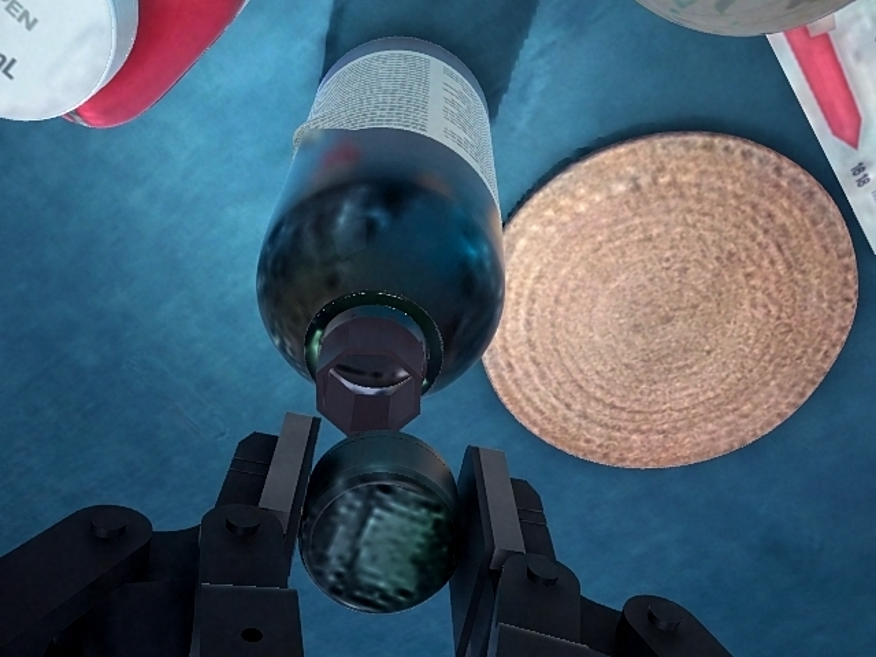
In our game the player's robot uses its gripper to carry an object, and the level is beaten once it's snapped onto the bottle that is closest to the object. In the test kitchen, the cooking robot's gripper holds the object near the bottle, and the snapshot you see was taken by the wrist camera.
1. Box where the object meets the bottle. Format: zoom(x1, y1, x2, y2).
zoom(200, 307, 550, 657)
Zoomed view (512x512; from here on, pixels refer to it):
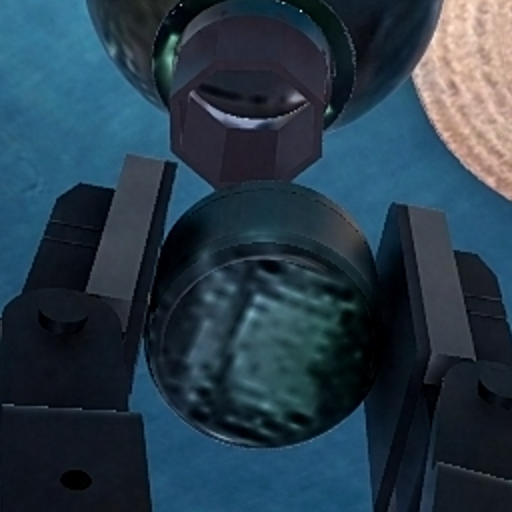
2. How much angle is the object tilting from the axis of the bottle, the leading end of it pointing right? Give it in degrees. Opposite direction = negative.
-1
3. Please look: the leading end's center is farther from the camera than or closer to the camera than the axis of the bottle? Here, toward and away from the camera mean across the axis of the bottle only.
Farther
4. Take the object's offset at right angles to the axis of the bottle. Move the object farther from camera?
No
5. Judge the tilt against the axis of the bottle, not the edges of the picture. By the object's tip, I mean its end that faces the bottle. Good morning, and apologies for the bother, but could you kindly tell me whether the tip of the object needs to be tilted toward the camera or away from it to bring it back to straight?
Toward
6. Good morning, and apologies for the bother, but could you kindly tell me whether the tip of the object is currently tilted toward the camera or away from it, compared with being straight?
Away
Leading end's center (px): [266, 281]
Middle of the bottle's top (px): [247, 128]
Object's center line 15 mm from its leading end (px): [264, 336]
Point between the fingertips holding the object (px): [270, 268]
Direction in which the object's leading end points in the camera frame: [-0.04, -0.28, 0.96]
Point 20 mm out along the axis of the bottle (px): [236, 209]
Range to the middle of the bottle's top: 21.4 cm
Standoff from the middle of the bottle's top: 27.6 mm
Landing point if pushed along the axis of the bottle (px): [276, 163]
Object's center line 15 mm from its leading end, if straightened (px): [259, 359]
